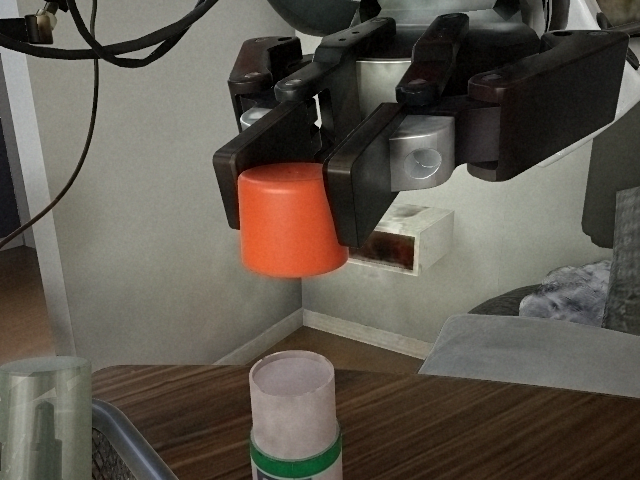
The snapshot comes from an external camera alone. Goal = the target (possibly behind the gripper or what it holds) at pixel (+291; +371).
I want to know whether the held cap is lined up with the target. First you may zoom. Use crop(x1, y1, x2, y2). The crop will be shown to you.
crop(90, 110, 460, 480)
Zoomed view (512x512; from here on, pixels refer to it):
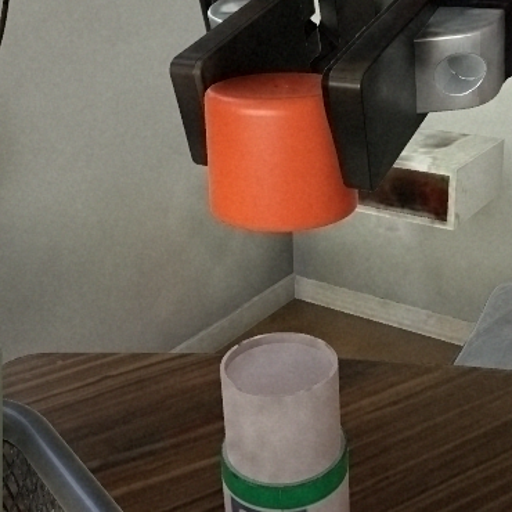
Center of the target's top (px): [279, 362]
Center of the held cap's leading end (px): [284, 204]
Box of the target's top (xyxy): [220, 332, 337, 397]
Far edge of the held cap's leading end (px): [282, 181]
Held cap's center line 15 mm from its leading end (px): [281, 122]
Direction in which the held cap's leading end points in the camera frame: [0.02, 0.95, 0.31]
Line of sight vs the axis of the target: 58 deg
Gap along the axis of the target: 34.3 mm
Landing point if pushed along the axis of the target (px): [293, 371]
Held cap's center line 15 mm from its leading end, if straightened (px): [280, 122]
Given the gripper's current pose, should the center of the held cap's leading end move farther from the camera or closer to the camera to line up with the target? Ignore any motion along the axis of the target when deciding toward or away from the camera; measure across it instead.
Farther
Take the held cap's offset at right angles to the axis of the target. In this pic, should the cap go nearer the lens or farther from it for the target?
Farther
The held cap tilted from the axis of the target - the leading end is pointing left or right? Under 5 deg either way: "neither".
neither
